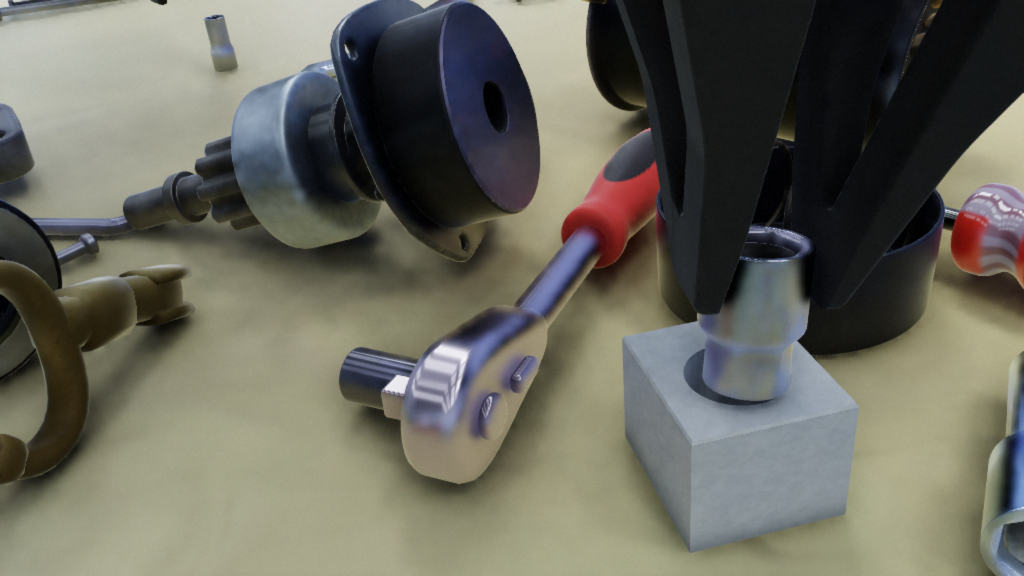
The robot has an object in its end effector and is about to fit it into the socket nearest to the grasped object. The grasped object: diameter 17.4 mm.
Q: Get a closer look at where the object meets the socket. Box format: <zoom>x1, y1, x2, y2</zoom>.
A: <zoom>530, 200, 840, 510</zoom>
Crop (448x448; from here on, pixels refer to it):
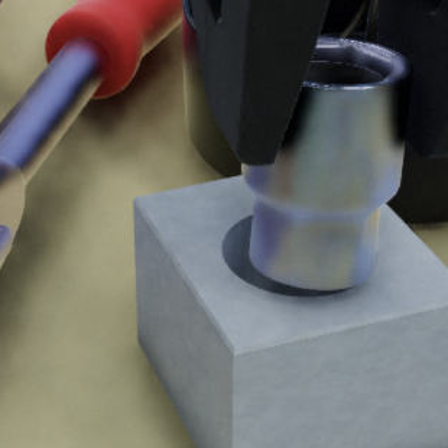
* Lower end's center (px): (311, 261)
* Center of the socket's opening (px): (298, 250)
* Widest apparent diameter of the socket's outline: 156 px
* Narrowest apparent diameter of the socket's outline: 88 px
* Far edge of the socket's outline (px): (300, 208)
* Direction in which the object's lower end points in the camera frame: [0.01, 0.93, 0.37]
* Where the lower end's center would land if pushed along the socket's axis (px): (311, 270)
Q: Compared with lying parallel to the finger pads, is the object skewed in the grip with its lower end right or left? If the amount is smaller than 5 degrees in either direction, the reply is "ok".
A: ok
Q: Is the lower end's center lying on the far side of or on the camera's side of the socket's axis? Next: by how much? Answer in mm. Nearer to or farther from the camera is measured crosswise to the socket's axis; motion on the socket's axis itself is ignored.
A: Camera's side, 3.9 mm
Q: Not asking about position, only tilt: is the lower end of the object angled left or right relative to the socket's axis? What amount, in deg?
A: Left, 2 degrees
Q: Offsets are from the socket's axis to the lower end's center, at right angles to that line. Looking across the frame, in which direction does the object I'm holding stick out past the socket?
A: To the right.
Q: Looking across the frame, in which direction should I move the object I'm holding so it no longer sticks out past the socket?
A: To the left.
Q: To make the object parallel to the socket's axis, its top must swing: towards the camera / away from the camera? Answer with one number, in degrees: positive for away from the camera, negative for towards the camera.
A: -9
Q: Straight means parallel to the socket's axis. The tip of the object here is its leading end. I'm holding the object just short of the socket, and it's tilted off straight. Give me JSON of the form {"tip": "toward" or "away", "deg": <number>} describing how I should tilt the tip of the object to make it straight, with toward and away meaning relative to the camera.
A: {"tip": "away", "deg": 9}
